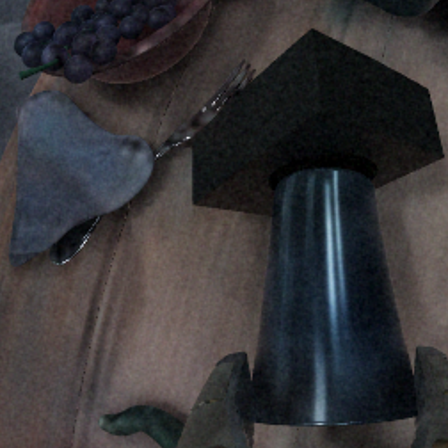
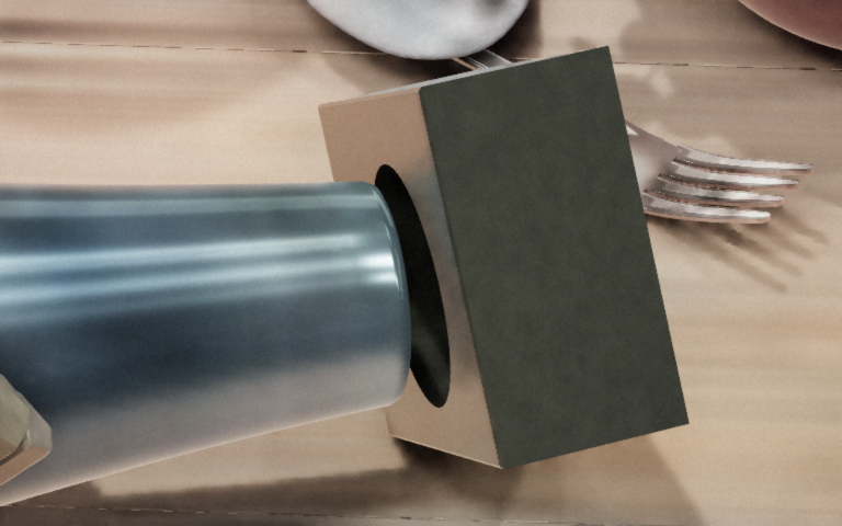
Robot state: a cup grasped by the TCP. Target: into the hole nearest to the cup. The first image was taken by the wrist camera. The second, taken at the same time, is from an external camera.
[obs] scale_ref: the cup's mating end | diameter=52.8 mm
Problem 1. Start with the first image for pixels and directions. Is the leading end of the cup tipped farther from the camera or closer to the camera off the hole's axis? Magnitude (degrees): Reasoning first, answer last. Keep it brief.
If it were straight, the cup would be seen about 69° from end-on
It's seen about 65° from end-on
Its rear end leans 69 - 65 = 4° closer to the camera, so its leading end points farther from the camera
Final answer: 4 deg farther
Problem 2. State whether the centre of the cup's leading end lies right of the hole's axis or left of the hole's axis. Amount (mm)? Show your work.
Leading end at (324, 188), hole at (323, 178)
Gap along the axis ≈ 5.3 mm
Pushed straight in, it lands at (323, 177)
Its miss has a component of 0.3 px right
Scale that way ≈ 2.05 px/mm
Offset = 0.3 / 2.05 = 0.1 mm
Final answer: 0.1 mm right
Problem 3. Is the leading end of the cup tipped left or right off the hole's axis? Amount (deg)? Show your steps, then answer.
Leading end at (324, 188)
50 mm back along its center line: (327, 290)
If it were straight, that would be at (337, 290)
The difference has a component of 9.5 px left
At about 2.22 px/mm, that's 9.5 / 2.22 = 4.3 mm
Its rear end leans asin(4.3 / 50) = 5° that way, so its leading end points right
Final answer: 5 deg right
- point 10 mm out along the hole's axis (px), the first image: (325, 197)
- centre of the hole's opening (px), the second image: (411, 286)
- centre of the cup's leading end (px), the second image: (387, 292)
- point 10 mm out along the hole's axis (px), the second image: (366, 296)
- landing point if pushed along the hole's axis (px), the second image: (411, 286)
